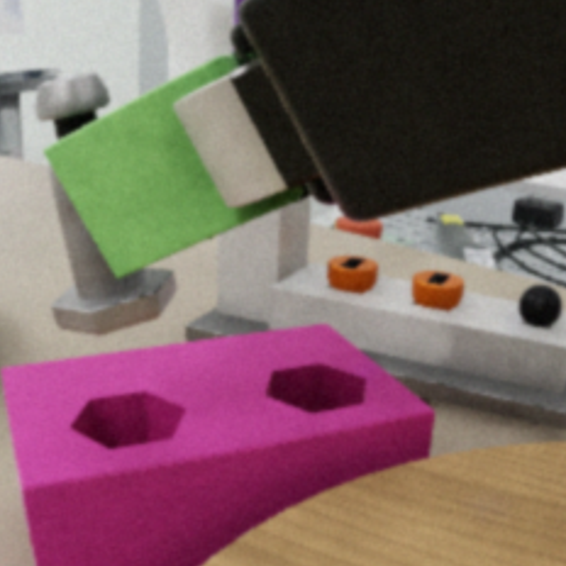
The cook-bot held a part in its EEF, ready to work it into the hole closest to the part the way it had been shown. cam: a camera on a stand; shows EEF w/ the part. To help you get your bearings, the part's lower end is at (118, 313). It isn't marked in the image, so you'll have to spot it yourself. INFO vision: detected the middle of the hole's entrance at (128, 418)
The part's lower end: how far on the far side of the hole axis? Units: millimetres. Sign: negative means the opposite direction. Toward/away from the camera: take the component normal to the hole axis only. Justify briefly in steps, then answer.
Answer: Lower end at (118, 313), hole at (128, 418)
Gap along the axis ≈ 23.4 mm
Pushed straight in, it lands at (126, 433)
Its miss has a component of 15.2 px toward the camera
Scale that way ≈ 2.64 px/mm
Offset = 15.2 / 2.64 = 5.8 mm
So: -5.8
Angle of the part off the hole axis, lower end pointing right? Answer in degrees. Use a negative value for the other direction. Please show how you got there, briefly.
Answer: Lower end at (118, 313)
30 mm back along its center line: (79, 139)
If it were straight, that would be at (113, 136)
The difference has a component of 34.1 px left
At about 6.23 px/mm, that's 34.1 / 6.23 = 5.5 mm
Its top leans asin(5.5 / 30) = 11° that way, so its lower end points right
So: 11
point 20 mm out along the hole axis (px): (122, 319)
